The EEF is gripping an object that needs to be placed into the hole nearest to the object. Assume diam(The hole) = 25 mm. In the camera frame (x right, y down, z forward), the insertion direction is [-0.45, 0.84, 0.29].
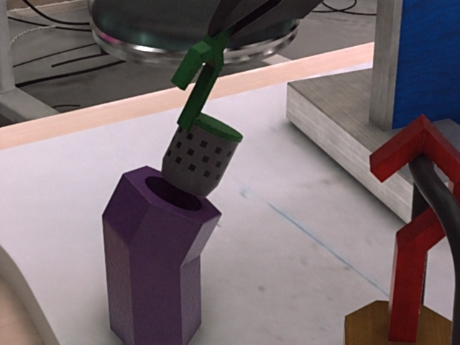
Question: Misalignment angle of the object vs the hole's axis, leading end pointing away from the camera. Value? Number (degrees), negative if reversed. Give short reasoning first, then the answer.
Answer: If it were straight, the object would be seen about 71° from end-on
It's seen about 78° from end-on
Its rear end leans 78 - 71 = 7° further from the camera, so its leading end points nearer to the camera
Answer: -7

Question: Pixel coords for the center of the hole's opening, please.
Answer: (173, 193)

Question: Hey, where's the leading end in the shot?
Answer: (183, 185)

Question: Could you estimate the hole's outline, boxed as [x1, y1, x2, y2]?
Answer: [145, 176, 202, 210]

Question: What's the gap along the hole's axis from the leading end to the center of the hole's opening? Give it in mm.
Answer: 4.8 mm

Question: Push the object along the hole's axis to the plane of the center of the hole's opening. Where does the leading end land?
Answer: (178, 195)
